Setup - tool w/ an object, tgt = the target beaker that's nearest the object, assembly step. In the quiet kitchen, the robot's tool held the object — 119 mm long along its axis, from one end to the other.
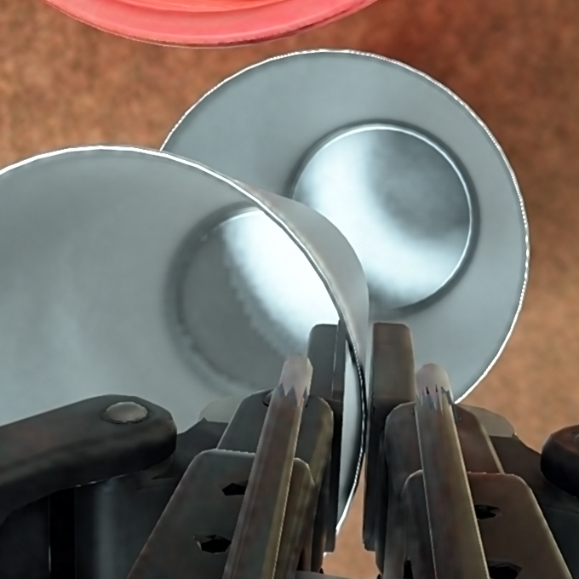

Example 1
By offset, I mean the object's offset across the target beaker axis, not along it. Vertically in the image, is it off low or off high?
Low

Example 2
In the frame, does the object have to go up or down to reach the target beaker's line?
It has to go up in the frame.

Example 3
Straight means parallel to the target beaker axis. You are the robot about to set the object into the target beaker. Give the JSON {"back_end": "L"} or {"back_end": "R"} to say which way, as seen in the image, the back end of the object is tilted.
{"back_end": "R"}

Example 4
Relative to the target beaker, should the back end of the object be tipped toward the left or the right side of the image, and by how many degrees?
Toward the left side, 2 degrees

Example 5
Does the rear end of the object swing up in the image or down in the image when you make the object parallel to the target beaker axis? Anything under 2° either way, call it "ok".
ok

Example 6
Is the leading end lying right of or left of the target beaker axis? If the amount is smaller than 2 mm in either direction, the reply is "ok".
left

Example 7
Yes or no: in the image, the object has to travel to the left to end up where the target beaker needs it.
No

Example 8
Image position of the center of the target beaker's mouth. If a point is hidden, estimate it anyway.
(323, 251)

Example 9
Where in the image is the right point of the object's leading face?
(364, 302)

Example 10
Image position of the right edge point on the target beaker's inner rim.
(525, 256)

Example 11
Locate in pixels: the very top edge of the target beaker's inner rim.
(323, 52)

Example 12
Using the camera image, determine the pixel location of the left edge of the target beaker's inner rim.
(137, 247)

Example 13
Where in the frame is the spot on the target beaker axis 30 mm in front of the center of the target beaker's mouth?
(301, 264)

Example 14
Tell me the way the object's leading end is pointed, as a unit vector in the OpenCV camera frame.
[0.18, -0.07, 0.98]

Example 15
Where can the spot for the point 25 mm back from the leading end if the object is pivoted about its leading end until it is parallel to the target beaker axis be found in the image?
(241, 315)

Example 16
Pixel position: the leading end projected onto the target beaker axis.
(319, 253)

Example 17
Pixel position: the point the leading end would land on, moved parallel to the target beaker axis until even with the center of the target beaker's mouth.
(270, 297)
